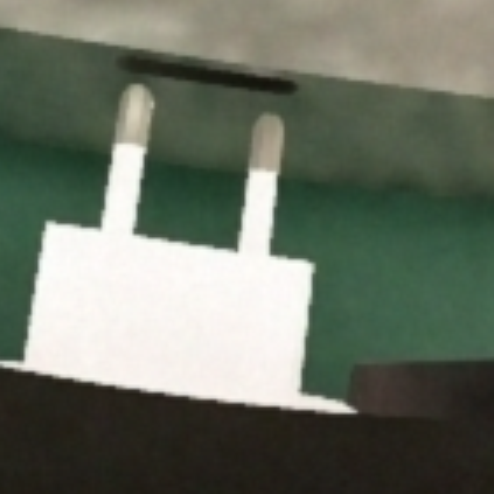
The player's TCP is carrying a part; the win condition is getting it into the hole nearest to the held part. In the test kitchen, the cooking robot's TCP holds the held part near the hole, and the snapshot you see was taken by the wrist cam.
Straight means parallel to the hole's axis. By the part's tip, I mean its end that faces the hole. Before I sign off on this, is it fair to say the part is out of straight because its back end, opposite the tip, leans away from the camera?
Yes
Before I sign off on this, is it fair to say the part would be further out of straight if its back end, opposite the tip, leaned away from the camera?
Yes
